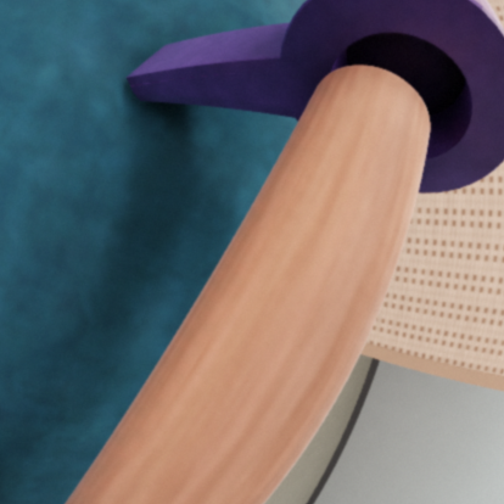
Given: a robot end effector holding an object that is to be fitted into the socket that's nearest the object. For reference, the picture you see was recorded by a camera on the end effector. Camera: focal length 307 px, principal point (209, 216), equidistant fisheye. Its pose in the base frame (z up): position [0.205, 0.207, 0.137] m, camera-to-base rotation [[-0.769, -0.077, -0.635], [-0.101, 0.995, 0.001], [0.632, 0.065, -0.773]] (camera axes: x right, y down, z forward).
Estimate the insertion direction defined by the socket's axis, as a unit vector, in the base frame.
[-0.57, -0.82, 0.00]
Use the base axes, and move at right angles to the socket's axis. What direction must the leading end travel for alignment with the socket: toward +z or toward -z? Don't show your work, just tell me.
+z
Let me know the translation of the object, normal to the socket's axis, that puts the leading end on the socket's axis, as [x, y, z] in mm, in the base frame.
[0.1, -0.1, 5.7]
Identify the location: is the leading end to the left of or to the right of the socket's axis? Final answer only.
Left
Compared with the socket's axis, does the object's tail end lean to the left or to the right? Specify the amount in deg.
1° left
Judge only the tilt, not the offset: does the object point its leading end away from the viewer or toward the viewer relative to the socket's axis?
Toward
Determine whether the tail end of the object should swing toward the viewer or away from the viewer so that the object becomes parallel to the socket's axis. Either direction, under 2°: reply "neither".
Toward
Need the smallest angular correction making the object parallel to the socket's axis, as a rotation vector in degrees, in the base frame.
[3, -2, -5]
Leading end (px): (373, 110)
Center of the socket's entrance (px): (399, 103)
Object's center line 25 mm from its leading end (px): (335, 210)
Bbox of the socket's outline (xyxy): [328, 32, 471, 160]
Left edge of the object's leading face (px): (319, 93)
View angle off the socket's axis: 34°
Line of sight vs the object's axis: 43°
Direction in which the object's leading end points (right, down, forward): [0.51, -0.82, 0.26]
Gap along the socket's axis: 1 mm
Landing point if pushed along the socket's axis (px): (374, 107)
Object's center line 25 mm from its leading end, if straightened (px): (340, 202)
